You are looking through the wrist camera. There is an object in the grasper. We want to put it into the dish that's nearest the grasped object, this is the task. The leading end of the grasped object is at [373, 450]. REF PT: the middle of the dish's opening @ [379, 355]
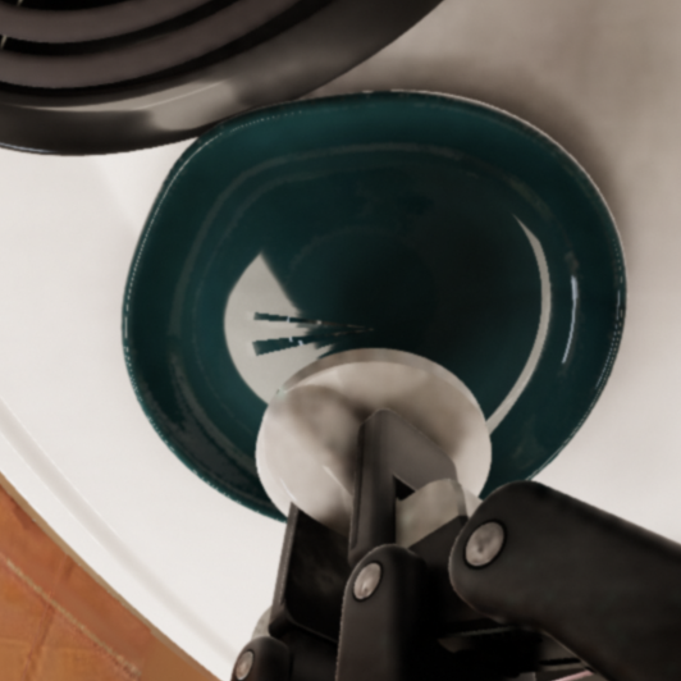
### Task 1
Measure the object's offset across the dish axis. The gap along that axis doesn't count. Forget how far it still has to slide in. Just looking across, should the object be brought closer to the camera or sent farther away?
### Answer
closer
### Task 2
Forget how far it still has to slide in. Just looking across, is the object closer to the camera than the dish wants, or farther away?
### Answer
farther away
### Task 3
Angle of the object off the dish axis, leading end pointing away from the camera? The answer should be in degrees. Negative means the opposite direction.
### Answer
1.3
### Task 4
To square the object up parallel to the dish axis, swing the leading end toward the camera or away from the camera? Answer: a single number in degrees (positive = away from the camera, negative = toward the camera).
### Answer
-1.3
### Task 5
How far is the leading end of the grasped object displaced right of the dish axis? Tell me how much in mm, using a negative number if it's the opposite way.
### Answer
-4
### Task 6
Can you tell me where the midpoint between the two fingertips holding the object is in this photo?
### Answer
[372, 475]
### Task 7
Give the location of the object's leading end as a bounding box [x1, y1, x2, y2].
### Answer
[260, 348, 486, 530]
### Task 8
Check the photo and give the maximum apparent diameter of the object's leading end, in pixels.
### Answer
227 px
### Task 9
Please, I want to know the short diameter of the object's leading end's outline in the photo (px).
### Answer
182 px
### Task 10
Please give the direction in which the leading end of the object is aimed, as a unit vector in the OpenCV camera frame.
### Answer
[-0.03, -0.60, 0.80]
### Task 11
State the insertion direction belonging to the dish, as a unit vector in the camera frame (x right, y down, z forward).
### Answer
[-0.07, -0.62, 0.78]
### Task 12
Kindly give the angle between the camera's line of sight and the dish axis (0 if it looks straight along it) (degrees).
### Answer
29.0°
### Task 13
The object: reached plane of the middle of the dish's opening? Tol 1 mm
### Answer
No
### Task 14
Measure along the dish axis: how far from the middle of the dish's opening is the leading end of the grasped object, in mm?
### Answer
21 mm
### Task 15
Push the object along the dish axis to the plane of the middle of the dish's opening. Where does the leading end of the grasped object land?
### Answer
[369, 398]
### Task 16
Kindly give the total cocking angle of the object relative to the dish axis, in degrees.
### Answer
2.9°
